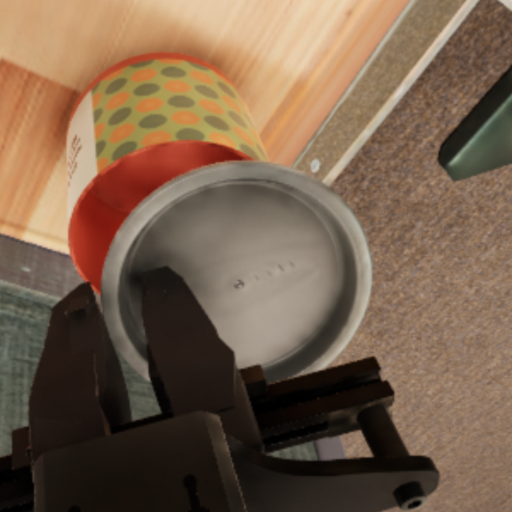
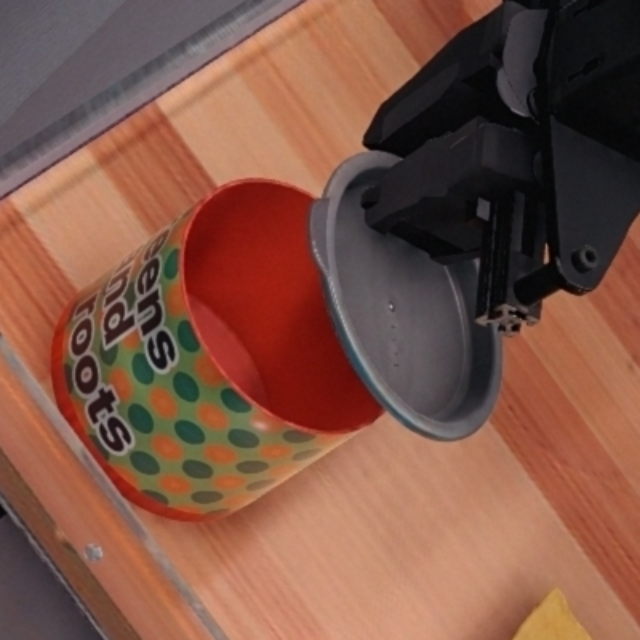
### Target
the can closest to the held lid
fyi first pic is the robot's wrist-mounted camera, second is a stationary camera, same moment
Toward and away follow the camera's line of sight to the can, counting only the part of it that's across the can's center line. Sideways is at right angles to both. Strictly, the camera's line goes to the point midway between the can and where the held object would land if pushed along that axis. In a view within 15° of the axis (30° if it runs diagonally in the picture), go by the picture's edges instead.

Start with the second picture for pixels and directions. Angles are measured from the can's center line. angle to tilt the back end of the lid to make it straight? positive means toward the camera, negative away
+11°
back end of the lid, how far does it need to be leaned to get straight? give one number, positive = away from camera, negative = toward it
-11°
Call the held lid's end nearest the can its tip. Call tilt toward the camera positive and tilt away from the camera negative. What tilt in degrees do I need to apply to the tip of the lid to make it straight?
-11°
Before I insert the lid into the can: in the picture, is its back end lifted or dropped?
Dropped
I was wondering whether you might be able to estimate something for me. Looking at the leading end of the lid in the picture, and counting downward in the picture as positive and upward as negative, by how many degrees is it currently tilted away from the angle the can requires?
-12°
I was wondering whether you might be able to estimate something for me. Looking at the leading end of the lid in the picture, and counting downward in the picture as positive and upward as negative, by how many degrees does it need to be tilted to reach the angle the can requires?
+12°
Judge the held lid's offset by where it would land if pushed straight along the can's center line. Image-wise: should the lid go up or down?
Up
